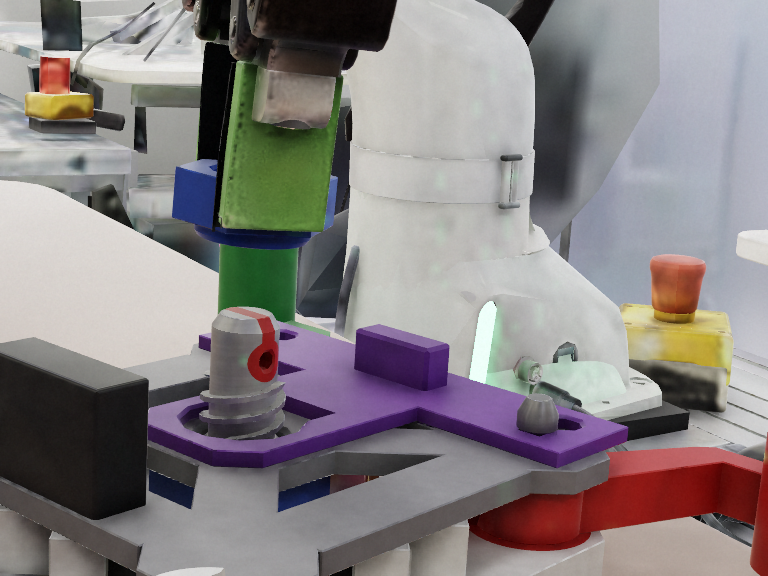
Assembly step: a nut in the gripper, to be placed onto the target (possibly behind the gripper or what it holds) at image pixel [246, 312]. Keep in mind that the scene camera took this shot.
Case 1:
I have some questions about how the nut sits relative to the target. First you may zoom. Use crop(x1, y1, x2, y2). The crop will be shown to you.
crop(140, 170, 340, 370)
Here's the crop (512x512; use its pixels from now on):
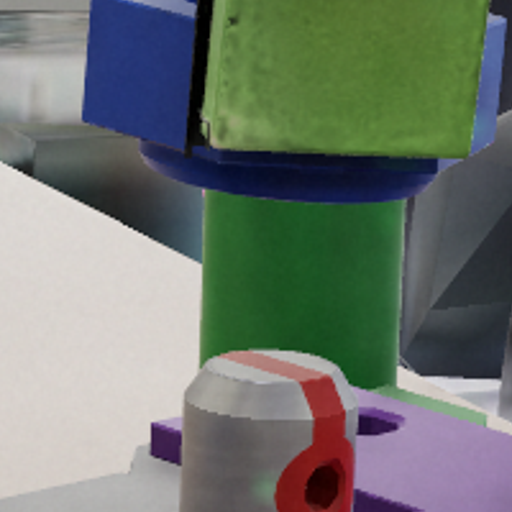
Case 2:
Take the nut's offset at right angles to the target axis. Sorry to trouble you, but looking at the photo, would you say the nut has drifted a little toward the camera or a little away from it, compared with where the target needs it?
away
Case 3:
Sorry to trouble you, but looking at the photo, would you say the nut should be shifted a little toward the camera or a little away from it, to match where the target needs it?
toward
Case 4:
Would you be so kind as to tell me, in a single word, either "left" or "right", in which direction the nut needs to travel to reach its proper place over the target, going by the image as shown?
left
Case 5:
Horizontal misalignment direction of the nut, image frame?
right
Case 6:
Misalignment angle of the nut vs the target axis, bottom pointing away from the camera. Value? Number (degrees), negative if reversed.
-1
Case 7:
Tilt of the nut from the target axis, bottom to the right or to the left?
left
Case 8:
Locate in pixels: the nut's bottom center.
(287, 174)
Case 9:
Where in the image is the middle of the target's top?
(271, 365)
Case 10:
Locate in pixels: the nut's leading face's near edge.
(286, 203)
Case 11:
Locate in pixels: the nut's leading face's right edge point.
(437, 188)
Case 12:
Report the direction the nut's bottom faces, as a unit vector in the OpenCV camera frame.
[-0.11, 0.97, 0.21]
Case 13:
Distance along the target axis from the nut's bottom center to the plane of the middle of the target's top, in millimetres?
16.0 mm
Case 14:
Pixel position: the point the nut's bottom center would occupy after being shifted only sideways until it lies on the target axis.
(278, 194)
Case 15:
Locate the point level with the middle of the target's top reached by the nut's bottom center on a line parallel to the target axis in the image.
(280, 341)
